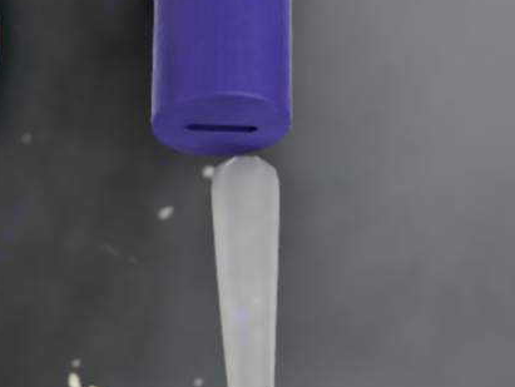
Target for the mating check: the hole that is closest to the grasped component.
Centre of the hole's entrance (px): [220, 128]
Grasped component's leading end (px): [244, 157]
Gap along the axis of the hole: 2.9 mm
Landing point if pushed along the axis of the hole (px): [244, 145]
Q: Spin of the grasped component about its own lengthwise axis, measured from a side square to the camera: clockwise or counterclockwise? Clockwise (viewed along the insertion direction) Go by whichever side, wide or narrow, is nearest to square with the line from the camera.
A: Clockwise
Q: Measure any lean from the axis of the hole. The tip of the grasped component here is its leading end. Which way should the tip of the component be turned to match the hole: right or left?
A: Right
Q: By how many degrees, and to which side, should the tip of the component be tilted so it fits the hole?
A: 2° to the right
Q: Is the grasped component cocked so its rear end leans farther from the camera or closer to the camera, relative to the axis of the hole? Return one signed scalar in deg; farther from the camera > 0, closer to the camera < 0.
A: -1
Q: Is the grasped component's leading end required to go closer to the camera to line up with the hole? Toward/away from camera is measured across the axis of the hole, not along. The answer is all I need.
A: Yes
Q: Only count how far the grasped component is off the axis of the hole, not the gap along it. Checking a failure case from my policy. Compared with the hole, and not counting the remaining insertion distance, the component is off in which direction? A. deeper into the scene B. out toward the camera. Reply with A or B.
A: A
